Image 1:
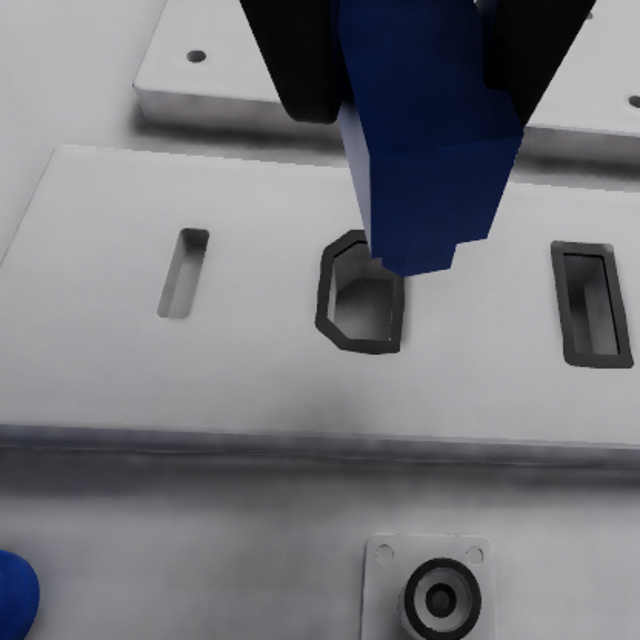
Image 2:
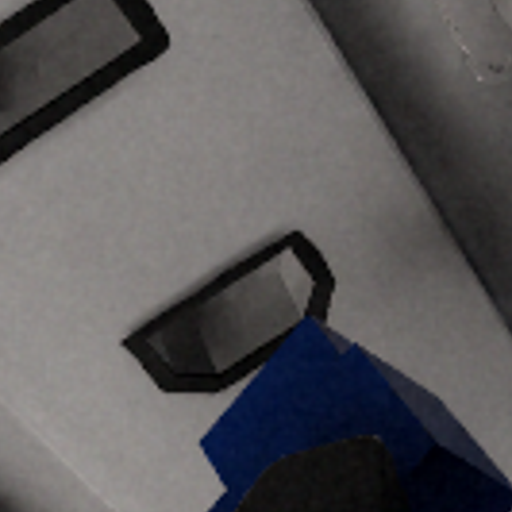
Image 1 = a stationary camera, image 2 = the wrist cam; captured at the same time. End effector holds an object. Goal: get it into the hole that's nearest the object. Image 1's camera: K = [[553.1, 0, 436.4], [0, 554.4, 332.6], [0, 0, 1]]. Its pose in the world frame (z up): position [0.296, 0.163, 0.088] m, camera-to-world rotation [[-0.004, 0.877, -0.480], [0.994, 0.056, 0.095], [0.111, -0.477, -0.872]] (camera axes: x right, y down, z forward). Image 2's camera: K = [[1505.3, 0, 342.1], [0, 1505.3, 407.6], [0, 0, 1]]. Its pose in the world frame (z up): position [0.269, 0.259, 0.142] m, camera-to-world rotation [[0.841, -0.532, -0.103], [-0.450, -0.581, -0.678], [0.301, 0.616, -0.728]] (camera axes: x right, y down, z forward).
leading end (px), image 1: (402, 216)
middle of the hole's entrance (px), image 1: (361, 287)
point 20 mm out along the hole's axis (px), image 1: (360, 200)
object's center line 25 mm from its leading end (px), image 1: (416, 51)
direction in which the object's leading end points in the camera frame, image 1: [-0.10, 0.36, 0.93]
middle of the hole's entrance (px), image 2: (239, 323)
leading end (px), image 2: (281, 396)
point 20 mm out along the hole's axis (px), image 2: (290, 440)
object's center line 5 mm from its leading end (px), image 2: (301, 424)
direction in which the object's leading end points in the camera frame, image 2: [-0.41, -0.55, 0.73]
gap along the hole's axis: 20 mm
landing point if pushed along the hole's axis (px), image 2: (230, 281)
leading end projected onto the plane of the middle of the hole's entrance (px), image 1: (395, 300)

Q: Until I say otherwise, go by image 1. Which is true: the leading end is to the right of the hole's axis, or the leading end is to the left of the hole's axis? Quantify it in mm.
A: right, 5 mm

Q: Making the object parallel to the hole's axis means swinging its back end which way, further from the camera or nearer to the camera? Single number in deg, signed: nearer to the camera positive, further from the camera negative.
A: -8

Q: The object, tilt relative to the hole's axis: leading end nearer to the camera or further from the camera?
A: further

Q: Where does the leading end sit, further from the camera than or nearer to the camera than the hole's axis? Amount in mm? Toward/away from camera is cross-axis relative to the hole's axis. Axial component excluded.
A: nearer, 2 mm

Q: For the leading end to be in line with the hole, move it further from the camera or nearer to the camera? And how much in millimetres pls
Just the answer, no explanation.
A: further, 2 mm
